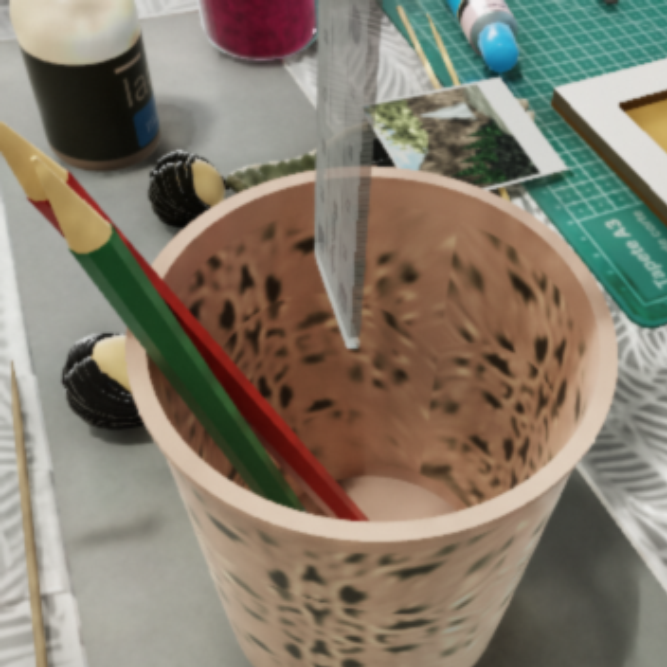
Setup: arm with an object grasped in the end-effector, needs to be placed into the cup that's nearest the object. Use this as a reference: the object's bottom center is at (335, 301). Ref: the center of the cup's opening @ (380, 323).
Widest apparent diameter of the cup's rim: 451 px
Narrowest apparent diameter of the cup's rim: 344 px
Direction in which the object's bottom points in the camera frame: [-0.14, 0.70, 0.70]
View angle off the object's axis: 49 deg
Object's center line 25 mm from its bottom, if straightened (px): (334, 203)
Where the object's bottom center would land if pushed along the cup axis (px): (335, 309)
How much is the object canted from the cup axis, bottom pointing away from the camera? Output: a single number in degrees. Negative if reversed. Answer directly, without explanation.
-6
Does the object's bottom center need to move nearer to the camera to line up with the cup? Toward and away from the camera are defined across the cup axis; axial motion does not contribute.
Yes
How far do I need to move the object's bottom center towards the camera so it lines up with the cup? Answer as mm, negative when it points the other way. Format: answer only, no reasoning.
3.4
